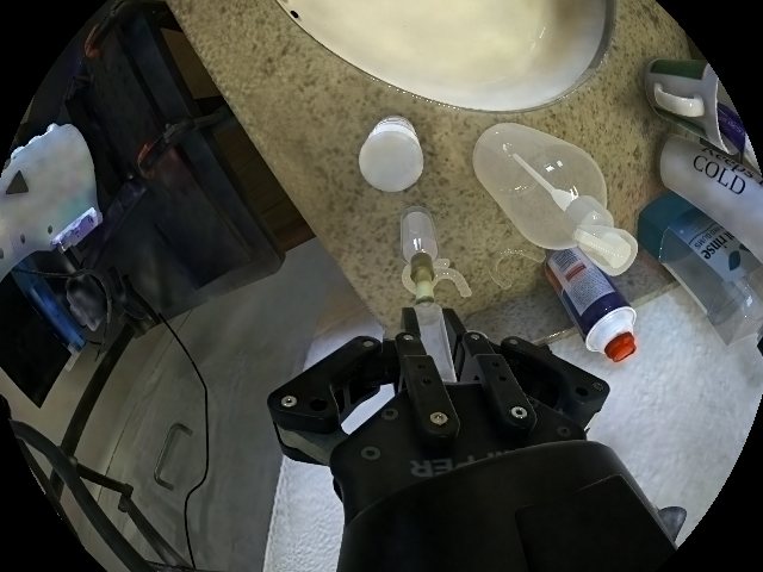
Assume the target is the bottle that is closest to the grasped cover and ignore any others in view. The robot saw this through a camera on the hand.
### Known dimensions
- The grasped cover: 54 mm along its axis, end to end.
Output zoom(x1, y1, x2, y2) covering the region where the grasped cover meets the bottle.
zoom(360, 260, 480, 380)
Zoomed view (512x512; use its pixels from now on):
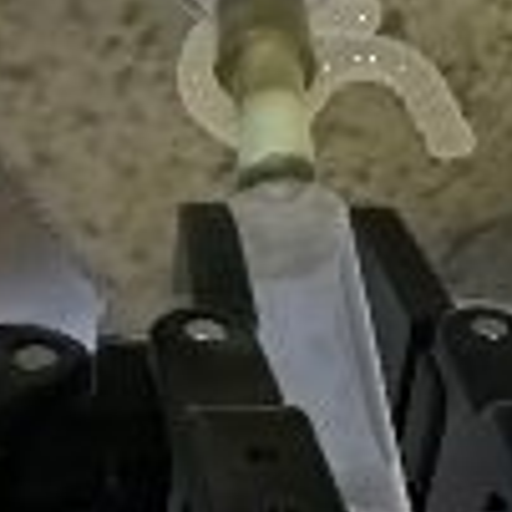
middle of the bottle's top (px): (278, 180)
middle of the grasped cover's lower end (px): (280, 232)
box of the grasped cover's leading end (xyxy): [208, 179, 350, 281]
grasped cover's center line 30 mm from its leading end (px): (305, 390)
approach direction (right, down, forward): [0.06, -0.63, 0.77]
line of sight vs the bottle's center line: 42.9°
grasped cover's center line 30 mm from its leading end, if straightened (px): (292, 394)
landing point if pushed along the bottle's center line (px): (274, 172)

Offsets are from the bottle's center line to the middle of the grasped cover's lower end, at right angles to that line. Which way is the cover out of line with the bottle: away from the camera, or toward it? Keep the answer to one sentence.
It is out of line toward the camera.

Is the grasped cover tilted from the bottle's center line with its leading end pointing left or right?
left

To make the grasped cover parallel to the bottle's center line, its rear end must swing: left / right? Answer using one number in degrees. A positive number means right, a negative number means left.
-3.6
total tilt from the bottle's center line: 3.7°
